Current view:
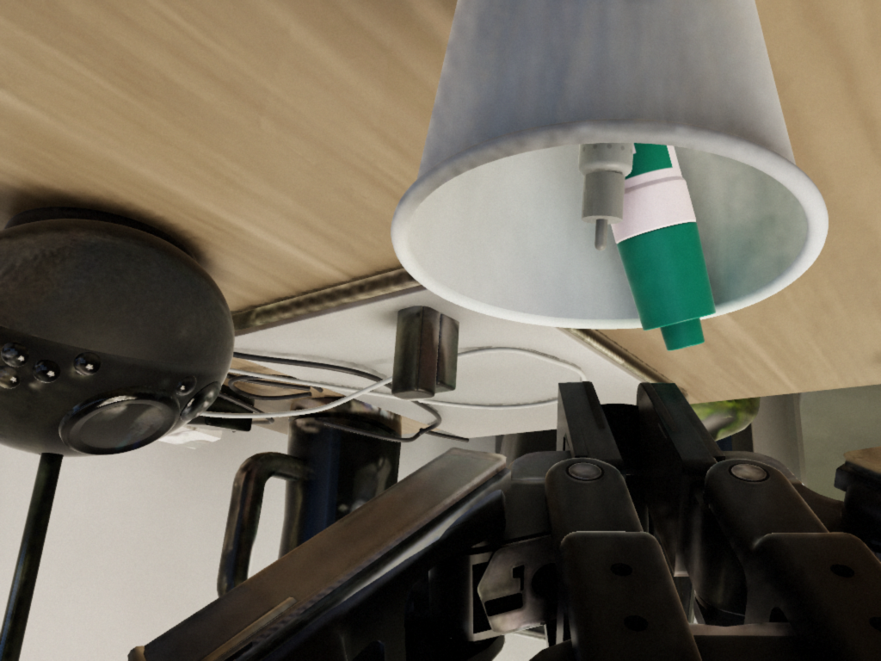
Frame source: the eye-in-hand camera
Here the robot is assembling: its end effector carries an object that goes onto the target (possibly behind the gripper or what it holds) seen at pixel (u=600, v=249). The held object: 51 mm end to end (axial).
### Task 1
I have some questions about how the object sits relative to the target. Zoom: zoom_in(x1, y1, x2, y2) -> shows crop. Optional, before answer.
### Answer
zoom_in(450, 170, 740, 460)
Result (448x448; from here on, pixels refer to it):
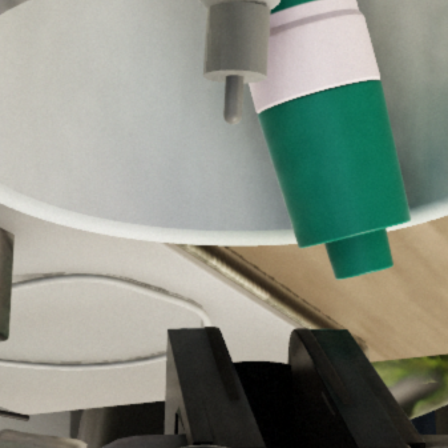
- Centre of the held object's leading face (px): x=249, y=371
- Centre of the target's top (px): x=233, y=122
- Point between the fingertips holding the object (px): x=252, y=393
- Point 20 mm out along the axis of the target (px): x=234, y=255
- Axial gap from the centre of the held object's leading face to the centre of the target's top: 35 mm
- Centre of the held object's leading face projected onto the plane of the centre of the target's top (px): x=246, y=135
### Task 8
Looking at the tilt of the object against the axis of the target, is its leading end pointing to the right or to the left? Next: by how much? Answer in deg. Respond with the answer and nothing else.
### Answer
2° left
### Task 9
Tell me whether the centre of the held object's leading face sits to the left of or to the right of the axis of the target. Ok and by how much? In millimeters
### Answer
2 mm right
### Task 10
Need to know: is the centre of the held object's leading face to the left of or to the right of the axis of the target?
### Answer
Right
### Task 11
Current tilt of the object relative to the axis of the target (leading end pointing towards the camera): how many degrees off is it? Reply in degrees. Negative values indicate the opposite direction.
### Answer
2
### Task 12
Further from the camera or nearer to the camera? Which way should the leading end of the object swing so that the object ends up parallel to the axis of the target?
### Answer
Further
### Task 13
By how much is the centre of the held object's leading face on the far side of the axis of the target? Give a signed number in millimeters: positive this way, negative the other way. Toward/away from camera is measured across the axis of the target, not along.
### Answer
4
